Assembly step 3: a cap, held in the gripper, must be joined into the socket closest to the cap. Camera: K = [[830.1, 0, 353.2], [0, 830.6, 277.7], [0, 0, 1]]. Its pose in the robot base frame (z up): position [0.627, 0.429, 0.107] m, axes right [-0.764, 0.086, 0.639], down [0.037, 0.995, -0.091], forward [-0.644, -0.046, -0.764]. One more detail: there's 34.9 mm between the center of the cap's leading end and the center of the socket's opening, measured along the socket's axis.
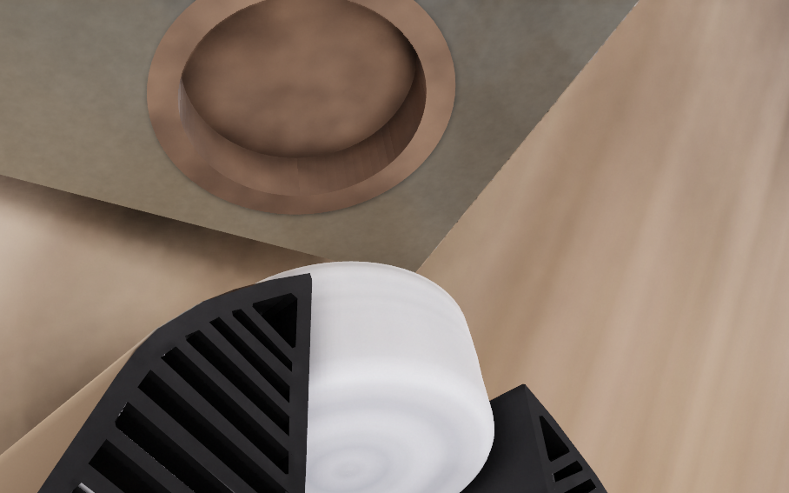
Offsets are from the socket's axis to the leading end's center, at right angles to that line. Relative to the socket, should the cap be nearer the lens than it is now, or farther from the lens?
Nearer
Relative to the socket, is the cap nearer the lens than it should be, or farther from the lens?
Farther
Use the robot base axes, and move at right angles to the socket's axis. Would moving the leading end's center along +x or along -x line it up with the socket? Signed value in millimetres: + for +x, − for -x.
3.8
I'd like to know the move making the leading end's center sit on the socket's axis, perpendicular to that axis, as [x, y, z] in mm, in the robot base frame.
[3.8, -4.7, 5.0]
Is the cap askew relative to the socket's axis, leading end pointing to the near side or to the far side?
Far side
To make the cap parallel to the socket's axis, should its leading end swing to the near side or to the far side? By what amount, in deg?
Near side, 5°
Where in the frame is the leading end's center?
[329, 364]
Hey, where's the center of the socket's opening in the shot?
[304, 106]
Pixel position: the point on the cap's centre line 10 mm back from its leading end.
[343, 439]
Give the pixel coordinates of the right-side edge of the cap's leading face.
[468, 342]
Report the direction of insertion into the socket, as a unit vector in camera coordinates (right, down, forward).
[-0.11, -0.76, 0.64]
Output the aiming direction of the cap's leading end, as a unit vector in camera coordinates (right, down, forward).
[-0.16, -0.70, 0.70]
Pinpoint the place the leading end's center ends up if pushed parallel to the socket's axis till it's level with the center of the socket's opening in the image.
[307, 152]
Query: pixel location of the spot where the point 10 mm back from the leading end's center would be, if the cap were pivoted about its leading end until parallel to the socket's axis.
[338, 445]
